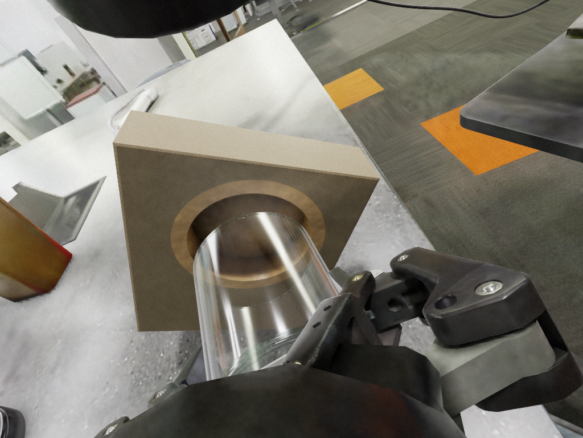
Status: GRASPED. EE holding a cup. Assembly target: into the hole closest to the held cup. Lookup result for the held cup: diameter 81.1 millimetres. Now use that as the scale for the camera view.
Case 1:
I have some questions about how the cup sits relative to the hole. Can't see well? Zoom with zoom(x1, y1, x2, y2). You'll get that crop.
zoom(100, 108, 430, 438)
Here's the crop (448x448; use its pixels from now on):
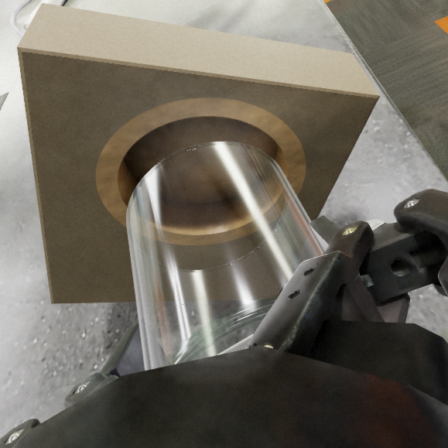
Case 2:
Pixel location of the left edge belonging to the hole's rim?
[119, 191]
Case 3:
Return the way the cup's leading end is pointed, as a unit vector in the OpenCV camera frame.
[-0.31, -0.51, 0.80]
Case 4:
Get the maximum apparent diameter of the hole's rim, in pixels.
170 px
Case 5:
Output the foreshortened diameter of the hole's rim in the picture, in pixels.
118 px
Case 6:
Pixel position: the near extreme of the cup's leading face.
[202, 141]
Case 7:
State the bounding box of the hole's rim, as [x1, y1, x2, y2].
[117, 116, 287, 235]
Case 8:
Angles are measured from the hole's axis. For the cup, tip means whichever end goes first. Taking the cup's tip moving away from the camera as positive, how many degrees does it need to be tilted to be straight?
-10°
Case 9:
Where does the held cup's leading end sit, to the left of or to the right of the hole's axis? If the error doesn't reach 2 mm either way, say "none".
none
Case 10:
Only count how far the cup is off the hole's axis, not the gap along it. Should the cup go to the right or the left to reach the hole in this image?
The left
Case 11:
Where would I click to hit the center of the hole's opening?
[205, 183]
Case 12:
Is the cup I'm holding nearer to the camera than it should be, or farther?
It's farther than it should be.
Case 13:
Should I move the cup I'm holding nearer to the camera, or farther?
I should move it nearer.
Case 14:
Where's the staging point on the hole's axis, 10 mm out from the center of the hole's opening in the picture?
[207, 198]
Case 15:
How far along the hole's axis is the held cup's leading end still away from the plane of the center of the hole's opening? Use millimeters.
9 mm
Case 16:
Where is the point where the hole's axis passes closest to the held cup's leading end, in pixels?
[206, 196]
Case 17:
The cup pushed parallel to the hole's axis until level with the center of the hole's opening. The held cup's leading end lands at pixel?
[210, 197]
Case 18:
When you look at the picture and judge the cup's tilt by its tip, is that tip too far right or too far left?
The tip is too far left.
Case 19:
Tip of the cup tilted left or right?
Left
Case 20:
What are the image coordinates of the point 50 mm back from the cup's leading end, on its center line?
[238, 288]
